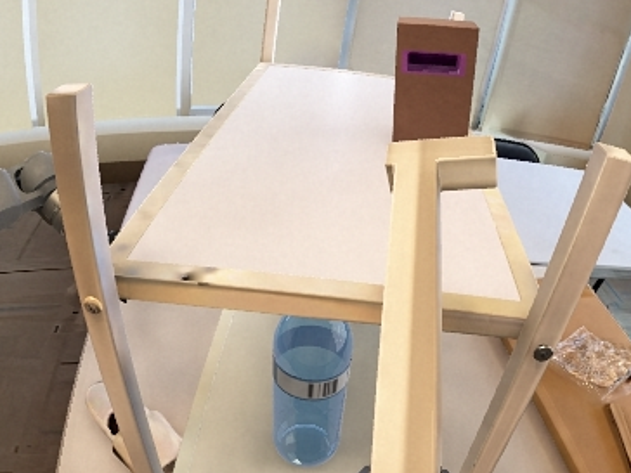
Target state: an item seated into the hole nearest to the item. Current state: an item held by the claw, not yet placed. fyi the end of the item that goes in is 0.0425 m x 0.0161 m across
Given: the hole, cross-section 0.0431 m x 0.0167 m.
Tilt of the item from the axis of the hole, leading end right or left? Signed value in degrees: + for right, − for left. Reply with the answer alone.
+2

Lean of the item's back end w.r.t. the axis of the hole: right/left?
left

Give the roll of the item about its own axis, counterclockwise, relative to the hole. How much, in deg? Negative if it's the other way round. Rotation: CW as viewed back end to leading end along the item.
+10

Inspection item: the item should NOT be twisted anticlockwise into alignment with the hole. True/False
True

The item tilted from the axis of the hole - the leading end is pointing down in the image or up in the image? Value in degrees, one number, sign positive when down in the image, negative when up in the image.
-13

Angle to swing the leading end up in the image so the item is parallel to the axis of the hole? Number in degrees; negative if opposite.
-13

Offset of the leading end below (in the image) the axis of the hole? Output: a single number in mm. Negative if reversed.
-12.3
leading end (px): [441, 153]
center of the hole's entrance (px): [433, 63]
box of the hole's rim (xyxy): [407, 52, 460, 74]
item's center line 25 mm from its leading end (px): [442, 190]

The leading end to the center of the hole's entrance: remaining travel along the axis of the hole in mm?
Can't tell exactly when looking along the axis: roughly 231 to 277 mm. A side view would help.
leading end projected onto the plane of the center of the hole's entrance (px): [428, 49]
